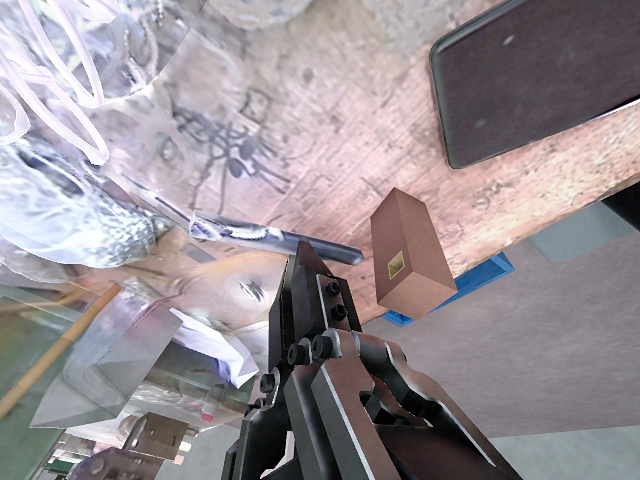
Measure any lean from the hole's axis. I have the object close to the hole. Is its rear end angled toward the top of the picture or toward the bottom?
Bottom
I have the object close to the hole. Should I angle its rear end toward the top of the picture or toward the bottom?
Top
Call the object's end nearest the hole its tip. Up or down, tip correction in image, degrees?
Down 8°
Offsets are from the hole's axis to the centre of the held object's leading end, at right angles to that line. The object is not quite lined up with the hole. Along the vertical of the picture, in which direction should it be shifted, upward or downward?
Upward
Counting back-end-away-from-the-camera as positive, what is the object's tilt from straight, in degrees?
-24 degrees
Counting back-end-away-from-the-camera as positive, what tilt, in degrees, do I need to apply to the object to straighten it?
24 degrees
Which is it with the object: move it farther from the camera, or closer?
Move it closer to the camera, 16.1 mm.
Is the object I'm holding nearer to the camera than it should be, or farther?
It's farther than it should be.
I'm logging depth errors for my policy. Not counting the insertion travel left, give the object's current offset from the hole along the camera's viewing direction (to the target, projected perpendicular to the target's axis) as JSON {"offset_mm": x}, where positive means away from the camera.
{"offset_mm": 16.1}
